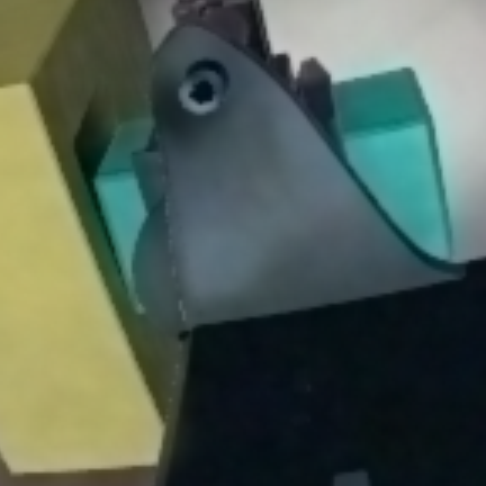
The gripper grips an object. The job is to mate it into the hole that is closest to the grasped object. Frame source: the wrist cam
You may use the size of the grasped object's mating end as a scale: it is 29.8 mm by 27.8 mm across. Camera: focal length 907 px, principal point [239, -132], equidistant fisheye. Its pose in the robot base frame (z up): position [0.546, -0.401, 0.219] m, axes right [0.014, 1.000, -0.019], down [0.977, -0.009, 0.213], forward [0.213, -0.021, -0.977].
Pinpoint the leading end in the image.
[125, 215]
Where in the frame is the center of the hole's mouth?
[113, 179]
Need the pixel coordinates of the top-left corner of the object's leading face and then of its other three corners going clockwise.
[118, 120], [154, 245], [133, 316], [90, 177]
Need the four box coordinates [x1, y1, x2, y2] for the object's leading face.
[90, 120, 154, 316]
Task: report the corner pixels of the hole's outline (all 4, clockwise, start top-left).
[101, 69], [146, 205], [128, 295], [72, 145]
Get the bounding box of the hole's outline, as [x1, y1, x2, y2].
[72, 69, 146, 295]
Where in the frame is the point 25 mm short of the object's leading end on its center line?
[252, 195]
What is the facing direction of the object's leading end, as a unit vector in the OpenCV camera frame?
[-0.97, 0.21, 0.08]
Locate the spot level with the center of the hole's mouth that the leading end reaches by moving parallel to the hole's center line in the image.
[120, 215]
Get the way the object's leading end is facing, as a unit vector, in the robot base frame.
[0.21, -0.98, -0.01]
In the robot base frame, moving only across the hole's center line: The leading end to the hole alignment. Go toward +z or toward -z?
-z
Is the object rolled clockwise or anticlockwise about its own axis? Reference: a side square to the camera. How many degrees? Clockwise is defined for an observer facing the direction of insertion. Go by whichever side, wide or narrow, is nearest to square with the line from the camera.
Anticlockwise, 26°
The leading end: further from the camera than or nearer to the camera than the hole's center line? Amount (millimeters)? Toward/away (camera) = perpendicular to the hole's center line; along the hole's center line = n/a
Hard to tell from this view: somewhere between 2.0 mm nearer and 8.0 mm further. A closer look or another angle would help.
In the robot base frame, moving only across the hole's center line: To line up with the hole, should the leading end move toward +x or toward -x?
-x
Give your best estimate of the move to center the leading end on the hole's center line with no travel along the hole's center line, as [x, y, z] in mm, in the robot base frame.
[-6.1, -1.4, -3.8]
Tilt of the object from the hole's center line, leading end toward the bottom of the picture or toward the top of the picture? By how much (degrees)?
Up, 1°
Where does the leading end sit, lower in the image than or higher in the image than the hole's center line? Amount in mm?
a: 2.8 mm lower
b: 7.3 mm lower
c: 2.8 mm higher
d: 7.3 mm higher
b
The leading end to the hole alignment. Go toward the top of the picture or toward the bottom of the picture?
Up
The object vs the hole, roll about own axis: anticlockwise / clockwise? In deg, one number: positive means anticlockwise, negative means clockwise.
-6
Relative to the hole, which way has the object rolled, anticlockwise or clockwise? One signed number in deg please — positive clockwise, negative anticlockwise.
6
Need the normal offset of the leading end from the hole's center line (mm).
7.3 mm
